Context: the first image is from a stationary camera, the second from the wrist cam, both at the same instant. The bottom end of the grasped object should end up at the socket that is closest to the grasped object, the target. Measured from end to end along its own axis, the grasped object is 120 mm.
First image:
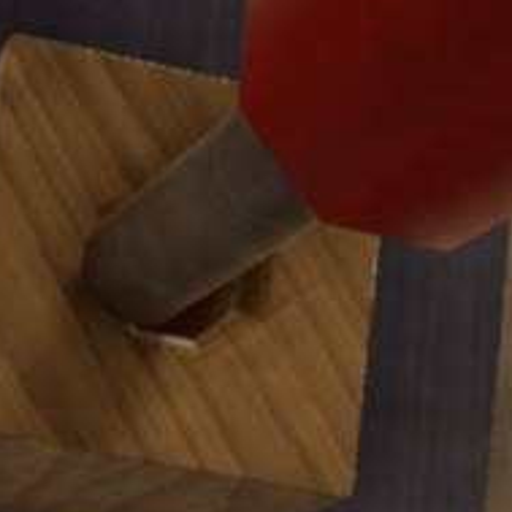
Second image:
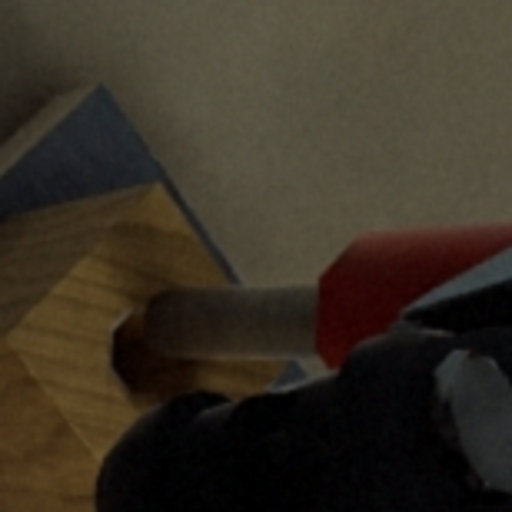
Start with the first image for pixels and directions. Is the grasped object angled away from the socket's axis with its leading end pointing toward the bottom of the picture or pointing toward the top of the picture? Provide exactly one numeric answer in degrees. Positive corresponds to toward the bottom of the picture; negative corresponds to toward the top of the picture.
0
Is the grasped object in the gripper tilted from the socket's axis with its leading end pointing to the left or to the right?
left
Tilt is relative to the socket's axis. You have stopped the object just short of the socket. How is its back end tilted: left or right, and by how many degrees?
Right, 6°
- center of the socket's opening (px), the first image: [181, 263]
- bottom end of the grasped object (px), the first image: [135, 270]
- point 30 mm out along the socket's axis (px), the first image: [319, 135]
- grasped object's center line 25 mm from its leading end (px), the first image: [276, 167]
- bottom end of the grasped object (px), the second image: [170, 322]
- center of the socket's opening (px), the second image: [154, 351]
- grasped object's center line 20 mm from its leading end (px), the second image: [267, 321]
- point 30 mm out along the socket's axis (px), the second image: [316, 331]
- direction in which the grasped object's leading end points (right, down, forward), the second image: [-0.60, 0.06, 0.80]
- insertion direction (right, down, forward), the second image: [-0.64, 0.13, 0.75]
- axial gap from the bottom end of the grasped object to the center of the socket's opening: 1.0 mm
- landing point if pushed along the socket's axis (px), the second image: [165, 323]
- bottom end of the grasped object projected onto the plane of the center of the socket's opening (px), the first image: [132, 273]
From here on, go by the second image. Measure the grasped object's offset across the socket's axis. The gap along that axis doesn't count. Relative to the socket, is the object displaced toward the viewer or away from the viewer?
Away from the viewer
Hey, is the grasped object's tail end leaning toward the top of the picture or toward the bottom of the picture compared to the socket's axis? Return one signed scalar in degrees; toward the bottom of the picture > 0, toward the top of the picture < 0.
4
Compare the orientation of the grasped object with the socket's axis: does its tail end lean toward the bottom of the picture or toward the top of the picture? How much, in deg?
4° down
